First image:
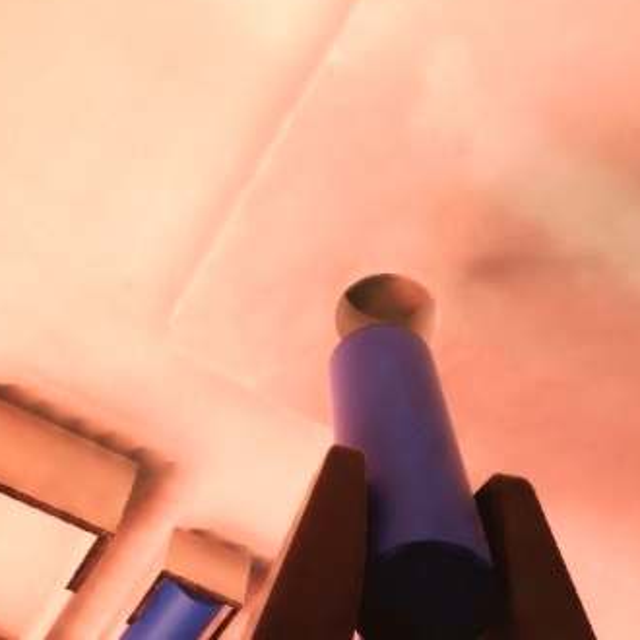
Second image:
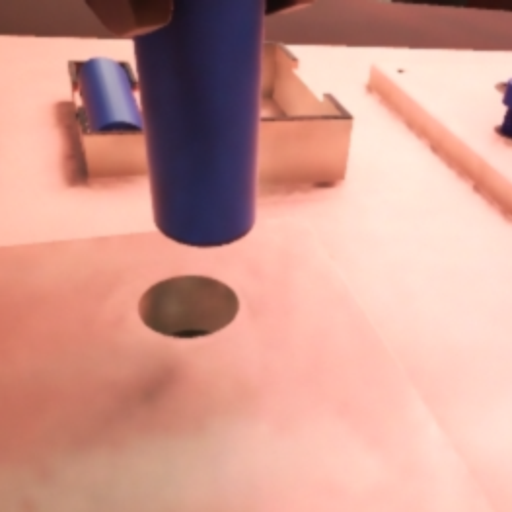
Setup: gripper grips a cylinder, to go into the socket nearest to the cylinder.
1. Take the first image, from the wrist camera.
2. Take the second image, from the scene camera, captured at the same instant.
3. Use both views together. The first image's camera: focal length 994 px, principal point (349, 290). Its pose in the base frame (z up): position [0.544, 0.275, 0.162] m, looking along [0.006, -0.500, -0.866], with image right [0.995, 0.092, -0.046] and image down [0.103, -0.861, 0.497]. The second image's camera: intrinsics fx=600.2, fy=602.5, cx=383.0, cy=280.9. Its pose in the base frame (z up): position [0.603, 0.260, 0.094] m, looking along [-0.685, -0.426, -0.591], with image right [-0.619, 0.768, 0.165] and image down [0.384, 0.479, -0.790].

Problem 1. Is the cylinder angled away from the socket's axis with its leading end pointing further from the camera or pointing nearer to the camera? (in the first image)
Further

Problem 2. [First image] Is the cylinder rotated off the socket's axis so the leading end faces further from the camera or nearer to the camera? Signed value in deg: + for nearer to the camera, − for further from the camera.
-5

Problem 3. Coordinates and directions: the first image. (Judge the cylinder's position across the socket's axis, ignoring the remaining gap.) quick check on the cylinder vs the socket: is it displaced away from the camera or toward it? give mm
toward the camera, 4 mm

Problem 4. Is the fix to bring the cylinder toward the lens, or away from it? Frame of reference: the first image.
Away from the lens, 4 mm.

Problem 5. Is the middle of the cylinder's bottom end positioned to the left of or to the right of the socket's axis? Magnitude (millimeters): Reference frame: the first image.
Left, 1 mm

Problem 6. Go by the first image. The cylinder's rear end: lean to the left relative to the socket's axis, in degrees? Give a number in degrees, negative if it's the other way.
-6

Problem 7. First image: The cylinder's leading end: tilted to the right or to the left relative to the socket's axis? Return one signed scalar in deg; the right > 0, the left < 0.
-6
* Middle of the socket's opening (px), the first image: (387, 319)
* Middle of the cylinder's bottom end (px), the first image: (381, 369)
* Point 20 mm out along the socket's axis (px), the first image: (385, 389)
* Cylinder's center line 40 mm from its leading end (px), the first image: (413, 546)
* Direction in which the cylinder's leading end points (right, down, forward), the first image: [-0.06, -0.42, 0.91]
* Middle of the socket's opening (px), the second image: (189, 304)
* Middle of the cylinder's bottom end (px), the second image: (205, 216)
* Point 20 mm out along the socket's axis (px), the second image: (186, 208)
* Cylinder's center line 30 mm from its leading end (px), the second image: (199, 29)
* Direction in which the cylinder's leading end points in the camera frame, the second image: [-0.18, 0.70, 0.70]
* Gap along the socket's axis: 20 mm
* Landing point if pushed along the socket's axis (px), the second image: (206, 311)
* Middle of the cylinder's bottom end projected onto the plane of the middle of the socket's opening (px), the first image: (383, 301)

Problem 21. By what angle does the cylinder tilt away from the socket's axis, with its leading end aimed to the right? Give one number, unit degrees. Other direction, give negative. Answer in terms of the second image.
1
